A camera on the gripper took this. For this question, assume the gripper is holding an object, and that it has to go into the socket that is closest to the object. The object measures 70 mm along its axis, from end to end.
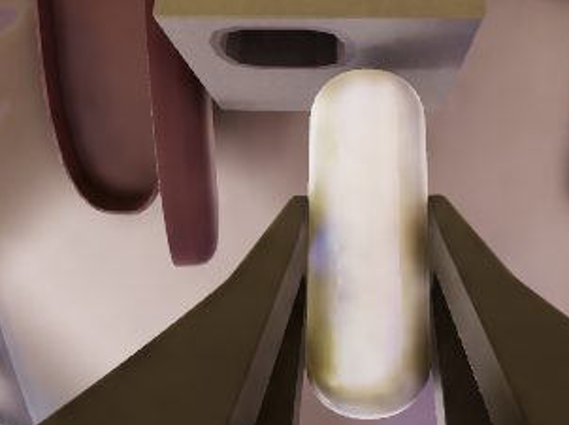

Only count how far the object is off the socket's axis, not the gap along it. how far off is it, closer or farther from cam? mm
farther, 5 mm
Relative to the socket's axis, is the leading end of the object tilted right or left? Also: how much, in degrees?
0°
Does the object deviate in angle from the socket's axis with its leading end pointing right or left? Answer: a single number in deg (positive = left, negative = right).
0
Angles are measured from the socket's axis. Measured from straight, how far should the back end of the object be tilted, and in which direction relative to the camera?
2°, away from the camera
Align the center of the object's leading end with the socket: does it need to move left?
yes
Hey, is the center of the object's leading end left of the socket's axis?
no
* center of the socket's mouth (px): (282, 49)
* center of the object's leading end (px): (366, 74)
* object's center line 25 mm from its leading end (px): (368, 190)
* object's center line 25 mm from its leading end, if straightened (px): (367, 191)
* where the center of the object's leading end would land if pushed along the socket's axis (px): (366, 61)
